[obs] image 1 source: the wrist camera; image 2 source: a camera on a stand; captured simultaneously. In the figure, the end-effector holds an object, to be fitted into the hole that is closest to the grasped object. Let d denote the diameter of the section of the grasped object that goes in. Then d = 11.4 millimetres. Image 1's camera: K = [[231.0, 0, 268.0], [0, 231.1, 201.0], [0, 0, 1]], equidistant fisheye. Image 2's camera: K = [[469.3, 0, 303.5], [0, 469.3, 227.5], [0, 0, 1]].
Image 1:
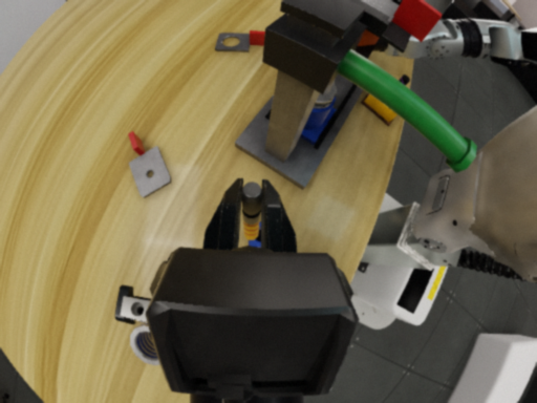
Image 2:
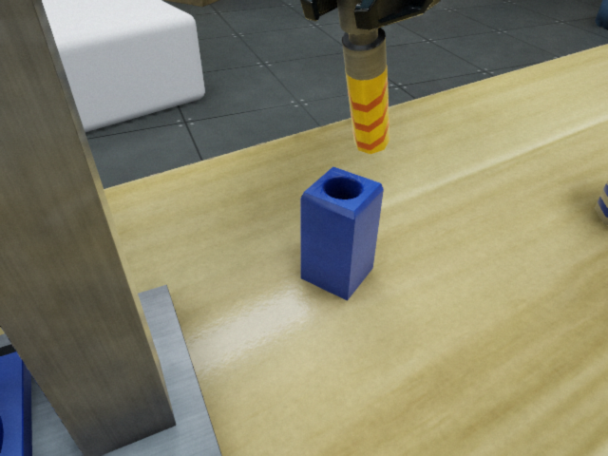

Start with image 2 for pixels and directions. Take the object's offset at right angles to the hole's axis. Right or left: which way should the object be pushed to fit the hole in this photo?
It should be pushed to the left.
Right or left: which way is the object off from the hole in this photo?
It's off to the right.
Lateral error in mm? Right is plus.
9.0 mm
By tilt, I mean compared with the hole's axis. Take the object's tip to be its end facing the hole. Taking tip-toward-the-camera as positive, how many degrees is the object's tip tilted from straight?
-18 degrees
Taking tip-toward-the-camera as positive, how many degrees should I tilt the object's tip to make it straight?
18 degrees
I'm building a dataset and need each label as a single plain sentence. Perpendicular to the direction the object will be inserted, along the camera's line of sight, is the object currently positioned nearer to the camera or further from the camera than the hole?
It is positioned nearer to the camera.
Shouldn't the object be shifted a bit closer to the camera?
No
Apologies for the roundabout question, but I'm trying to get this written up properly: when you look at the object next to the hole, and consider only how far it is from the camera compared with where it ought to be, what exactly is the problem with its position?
It's too close to the camera
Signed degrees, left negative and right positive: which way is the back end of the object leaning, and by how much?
-8°
